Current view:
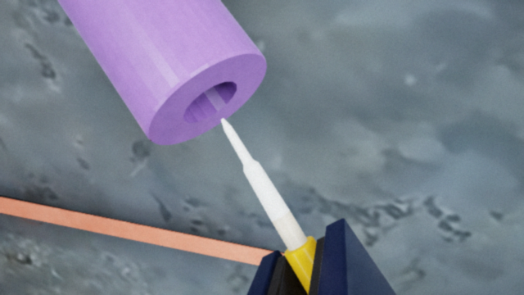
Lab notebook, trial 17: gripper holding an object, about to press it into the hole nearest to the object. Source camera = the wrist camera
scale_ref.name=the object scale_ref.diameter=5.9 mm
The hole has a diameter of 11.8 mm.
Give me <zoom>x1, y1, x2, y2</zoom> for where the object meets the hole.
<zoom>120, 30, 370, 280</zoom>
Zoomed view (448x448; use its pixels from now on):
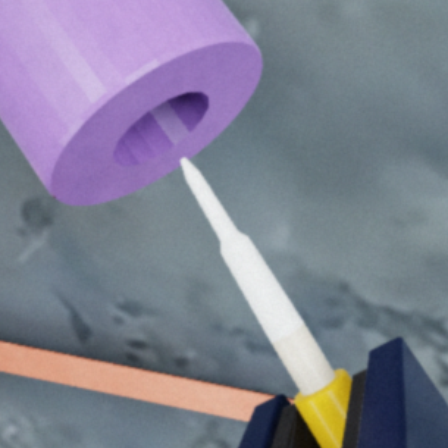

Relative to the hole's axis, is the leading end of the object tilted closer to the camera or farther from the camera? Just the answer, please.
Closer

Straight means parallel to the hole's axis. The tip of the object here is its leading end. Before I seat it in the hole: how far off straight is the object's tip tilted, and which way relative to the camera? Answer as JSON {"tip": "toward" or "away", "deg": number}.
{"tip": "toward", "deg": 11}

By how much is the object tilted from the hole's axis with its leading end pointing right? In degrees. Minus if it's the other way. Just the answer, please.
5

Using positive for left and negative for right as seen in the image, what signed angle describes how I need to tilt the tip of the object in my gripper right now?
5°

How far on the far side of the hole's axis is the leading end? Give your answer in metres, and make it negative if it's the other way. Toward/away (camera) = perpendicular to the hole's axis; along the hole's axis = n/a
-0.0031

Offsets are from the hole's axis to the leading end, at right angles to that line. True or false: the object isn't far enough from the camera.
True

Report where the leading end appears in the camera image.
(182, 158)

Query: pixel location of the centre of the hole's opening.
(162, 130)

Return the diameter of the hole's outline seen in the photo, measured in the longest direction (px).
113 px

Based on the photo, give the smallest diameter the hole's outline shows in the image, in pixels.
42 px

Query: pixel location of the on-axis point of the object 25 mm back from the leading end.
(313, 375)

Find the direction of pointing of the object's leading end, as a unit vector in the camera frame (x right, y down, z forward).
[-0.52, -0.86, 0.03]

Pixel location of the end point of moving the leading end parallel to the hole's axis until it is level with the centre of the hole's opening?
(155, 120)
